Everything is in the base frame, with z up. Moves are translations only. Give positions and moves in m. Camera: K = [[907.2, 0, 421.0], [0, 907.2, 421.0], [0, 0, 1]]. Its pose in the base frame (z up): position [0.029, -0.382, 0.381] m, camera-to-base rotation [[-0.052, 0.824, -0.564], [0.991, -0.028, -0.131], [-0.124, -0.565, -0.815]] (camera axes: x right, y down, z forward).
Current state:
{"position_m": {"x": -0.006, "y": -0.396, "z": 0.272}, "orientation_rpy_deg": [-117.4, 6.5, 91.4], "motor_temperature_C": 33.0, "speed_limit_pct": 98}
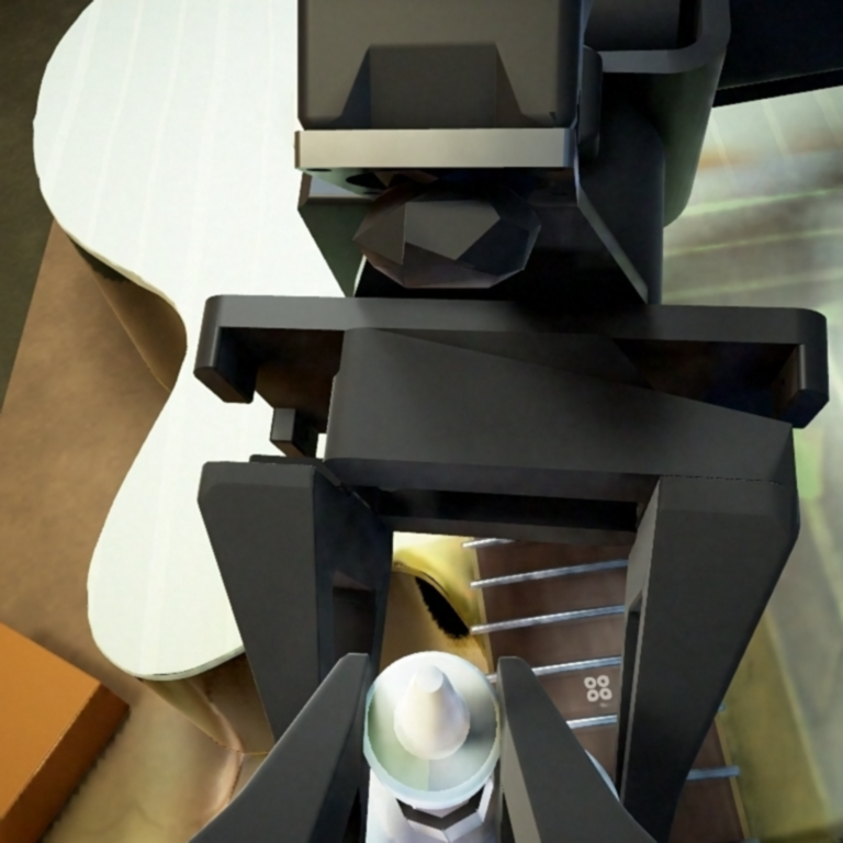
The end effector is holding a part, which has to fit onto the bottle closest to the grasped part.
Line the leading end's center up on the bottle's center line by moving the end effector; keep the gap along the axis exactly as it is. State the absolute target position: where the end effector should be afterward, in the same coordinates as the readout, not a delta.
{"x": -0.002, "y": -0.396, "z": 0.272}

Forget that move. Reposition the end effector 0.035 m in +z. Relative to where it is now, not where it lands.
{"x": 0.000, "y": 0.000, "z": 0.035}
